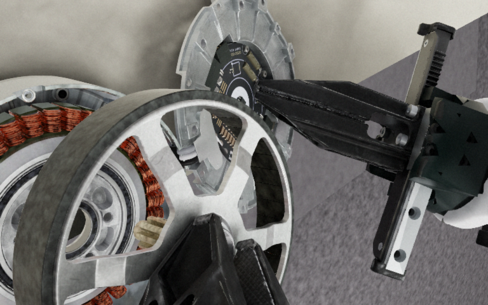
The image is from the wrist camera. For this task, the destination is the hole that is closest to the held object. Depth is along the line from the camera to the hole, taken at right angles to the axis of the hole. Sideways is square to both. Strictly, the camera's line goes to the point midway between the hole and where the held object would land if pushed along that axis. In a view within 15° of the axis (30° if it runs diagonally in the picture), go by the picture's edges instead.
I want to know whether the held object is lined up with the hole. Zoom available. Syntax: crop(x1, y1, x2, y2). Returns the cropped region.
crop(10, 75, 240, 305)
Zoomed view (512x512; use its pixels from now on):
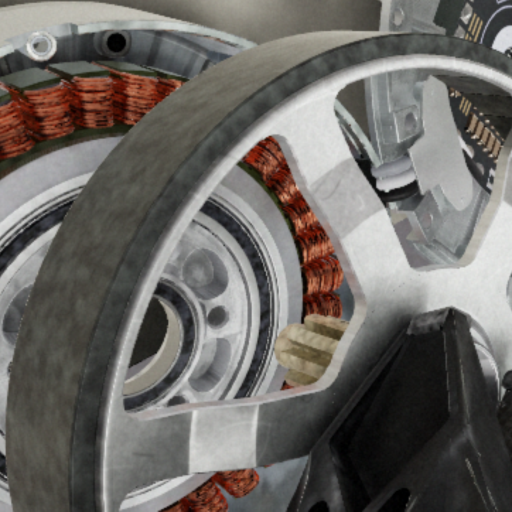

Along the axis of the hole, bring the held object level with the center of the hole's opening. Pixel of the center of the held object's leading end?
(212, 295)

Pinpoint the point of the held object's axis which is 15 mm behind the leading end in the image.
(362, 370)

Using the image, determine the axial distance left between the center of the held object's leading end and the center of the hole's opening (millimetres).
23.3 mm

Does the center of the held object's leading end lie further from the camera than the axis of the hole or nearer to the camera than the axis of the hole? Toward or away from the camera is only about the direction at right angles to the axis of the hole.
further

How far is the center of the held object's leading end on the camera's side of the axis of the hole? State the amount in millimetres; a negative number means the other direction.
-5.8

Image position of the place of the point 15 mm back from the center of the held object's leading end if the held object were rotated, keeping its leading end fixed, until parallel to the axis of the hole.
(354, 383)

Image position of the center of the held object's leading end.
(292, 345)

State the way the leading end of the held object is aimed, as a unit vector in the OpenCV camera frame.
[-0.73, -0.10, 0.67]

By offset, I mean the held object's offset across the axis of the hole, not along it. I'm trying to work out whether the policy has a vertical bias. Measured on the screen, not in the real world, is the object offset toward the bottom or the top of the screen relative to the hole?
Top

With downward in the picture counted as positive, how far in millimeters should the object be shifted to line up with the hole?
+12.5 mm

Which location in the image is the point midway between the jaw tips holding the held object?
(488, 345)

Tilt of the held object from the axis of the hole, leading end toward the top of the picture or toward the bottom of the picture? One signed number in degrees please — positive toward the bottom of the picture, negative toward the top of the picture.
7

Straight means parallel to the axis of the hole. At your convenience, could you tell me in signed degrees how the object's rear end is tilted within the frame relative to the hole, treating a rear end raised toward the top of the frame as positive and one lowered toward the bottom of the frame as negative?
+7°

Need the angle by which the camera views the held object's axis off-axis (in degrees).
38 degrees
